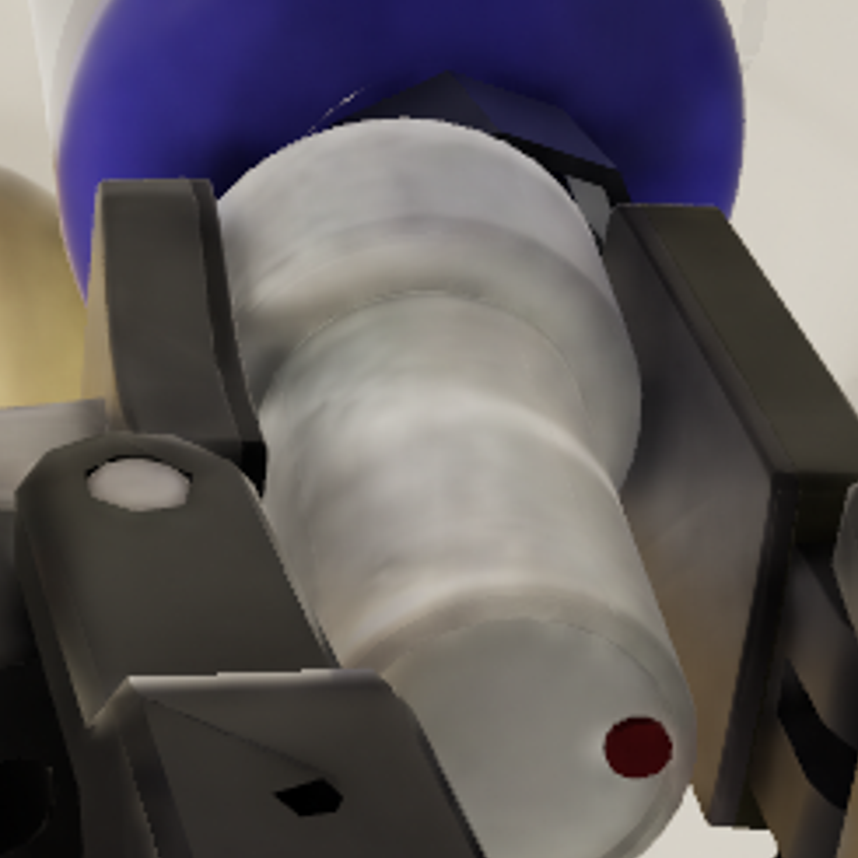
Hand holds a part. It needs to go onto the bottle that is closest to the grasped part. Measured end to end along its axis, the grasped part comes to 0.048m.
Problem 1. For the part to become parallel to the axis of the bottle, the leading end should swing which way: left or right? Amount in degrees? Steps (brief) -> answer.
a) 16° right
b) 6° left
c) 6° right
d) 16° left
Leading end at (386, 315)
30 mm back along its center line: (472, 564)
If it were straight, that would be at (532, 547)
The difference has a component of 57.8 px left
At about 17.97 px/mm, that's 57.8 / 17.97 = 3.2 mm
Its back end leans asin(3.2 / 30) = 6° that way, so its leading end points right
Answer: b
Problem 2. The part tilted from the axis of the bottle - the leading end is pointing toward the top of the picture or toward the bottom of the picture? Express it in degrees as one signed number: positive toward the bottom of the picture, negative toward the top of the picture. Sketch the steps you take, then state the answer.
Leading end at (386, 315)
30 mm back along its center line: (472, 564)
If it were straight, that would be at (532, 547)
The difference has a component of 15.5 px toward the bottom of the picture
At about 16.27 px/mm, that's 15.5 / 16.27 = 1.0 mm
Its back end leans asin(1.0 / 30) = 2° that way, so its leading end points toward the top of the picture
Answer: -2
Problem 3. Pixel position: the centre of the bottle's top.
(493, 294)
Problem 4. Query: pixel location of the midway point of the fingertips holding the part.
(384, 327)
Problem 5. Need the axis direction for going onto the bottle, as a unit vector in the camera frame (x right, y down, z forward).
[-0.11, -0.35, 0.93]
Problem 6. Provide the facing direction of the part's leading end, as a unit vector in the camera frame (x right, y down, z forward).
[-0.01, -0.39, 0.92]
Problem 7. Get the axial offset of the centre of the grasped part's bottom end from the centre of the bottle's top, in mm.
2.1 mm
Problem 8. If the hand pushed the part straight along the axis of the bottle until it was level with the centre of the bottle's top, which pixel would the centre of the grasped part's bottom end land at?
(377, 302)
